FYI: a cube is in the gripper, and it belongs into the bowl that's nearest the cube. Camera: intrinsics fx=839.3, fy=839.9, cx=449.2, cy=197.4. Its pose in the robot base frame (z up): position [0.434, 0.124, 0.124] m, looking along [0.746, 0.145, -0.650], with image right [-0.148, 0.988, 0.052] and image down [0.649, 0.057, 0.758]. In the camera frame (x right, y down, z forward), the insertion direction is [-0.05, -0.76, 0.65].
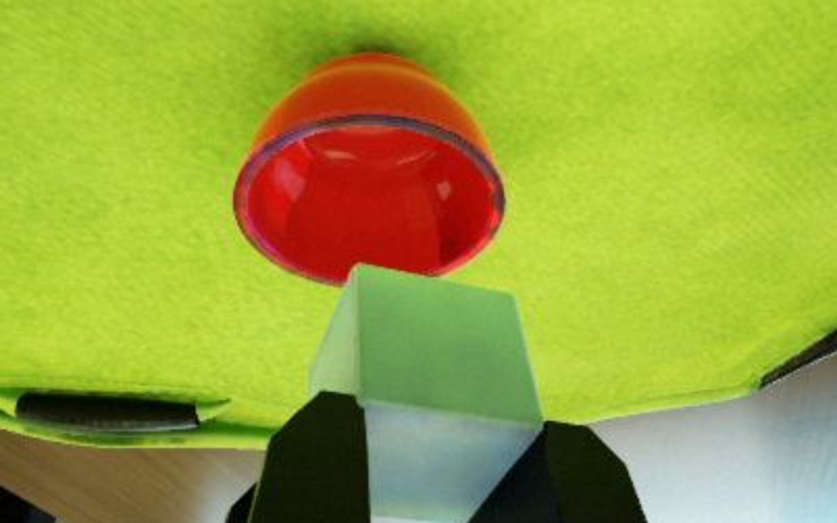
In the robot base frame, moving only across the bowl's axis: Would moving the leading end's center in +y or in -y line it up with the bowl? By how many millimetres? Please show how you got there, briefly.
Move right ≈ -6.0 mm, along [-0.10, 1.00, 0.00]
Move away from the camera ≈ 7.6 mm, along [1.00, 0.10, 0.00]
y: -6.0 × 1.0 + 7.6 × 0.1 = -5.2 mm
Answer: -y, 5.2 mm

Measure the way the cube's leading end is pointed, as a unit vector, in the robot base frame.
[0.17, -0.04, -0.98]

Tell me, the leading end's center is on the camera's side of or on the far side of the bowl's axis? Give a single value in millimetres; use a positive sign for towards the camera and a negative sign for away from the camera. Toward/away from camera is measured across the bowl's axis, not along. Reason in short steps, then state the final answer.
Leading end at (409, 330), bowl at (371, 214)
Gap along the axis ≈ 28.4 mm
Pushed straight in, it lands at (405, 185)
Its miss has a component of 28.7 px towards the camera
Scale that way ≈ 3.79 px/mm
Offset = 28.7 / 3.79 = 7.6 mm
Answer: 7.6

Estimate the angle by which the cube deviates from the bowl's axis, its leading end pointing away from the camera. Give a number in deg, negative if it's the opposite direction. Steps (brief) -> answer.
If it were straight, the cube would be seen about 58° from end-on
It's seen about 49° from end-on
Its back end leans 58 - 49 = 9° towards the camera, so its leading end points away from the camera
Answer: 9

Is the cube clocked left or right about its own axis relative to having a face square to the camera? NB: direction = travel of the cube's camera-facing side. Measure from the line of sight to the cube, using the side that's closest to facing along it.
right

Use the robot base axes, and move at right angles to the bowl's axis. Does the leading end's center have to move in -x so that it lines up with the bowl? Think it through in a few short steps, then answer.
Move right ≈ -6.0 mm, along [-0.10, 1.00, 0.00]
Move away from the camera ≈ 7.6 mm, along [1.00, 0.10, 0.00]
x: -6.0 × -0.1 + 7.6 × 1.0 = 8.2 mm
Answer: no

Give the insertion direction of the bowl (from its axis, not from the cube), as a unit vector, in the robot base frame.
[0.00, 0.00, -1.00]

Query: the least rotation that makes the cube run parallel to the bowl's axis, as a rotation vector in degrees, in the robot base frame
[2, 10, 0]

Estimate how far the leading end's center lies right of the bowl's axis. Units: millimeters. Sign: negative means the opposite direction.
6.0

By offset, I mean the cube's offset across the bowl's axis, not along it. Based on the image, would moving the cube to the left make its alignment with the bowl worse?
No
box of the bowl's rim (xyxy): [247, 126, 491, 283]
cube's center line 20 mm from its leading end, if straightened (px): (412, 461)
